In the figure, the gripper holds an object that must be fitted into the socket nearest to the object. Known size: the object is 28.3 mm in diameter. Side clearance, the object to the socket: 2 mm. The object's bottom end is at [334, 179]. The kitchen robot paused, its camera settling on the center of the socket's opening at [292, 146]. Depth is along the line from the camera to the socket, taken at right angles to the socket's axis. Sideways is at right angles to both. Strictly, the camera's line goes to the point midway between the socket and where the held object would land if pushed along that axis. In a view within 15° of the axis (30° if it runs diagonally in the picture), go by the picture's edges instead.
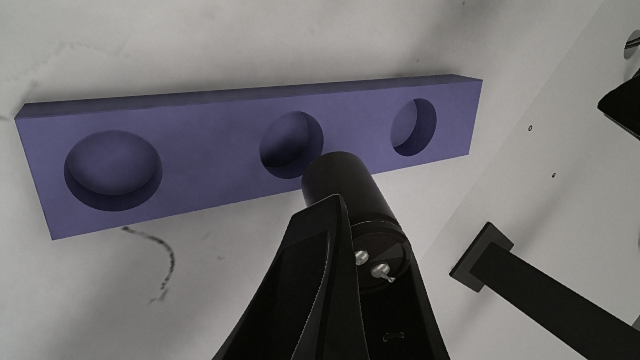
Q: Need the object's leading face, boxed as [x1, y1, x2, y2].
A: [300, 149, 366, 206]
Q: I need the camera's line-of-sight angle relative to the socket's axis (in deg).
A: 31
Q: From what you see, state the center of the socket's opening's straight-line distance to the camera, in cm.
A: 17.4 cm
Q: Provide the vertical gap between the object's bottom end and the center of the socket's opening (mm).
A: 26.7
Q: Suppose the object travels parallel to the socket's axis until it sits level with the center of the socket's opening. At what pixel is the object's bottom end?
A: [305, 158]
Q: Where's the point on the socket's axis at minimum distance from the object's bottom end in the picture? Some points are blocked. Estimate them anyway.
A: [320, 165]
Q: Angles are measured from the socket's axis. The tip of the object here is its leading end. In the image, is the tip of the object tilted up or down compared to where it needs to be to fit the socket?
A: up
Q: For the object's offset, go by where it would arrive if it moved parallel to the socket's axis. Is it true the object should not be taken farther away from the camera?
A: Yes
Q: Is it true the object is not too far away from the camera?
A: No
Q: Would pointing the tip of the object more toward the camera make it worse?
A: No
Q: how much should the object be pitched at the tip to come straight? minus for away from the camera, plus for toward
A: +7°
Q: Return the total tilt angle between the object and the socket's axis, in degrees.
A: 19
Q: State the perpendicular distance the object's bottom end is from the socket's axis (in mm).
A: 9.8
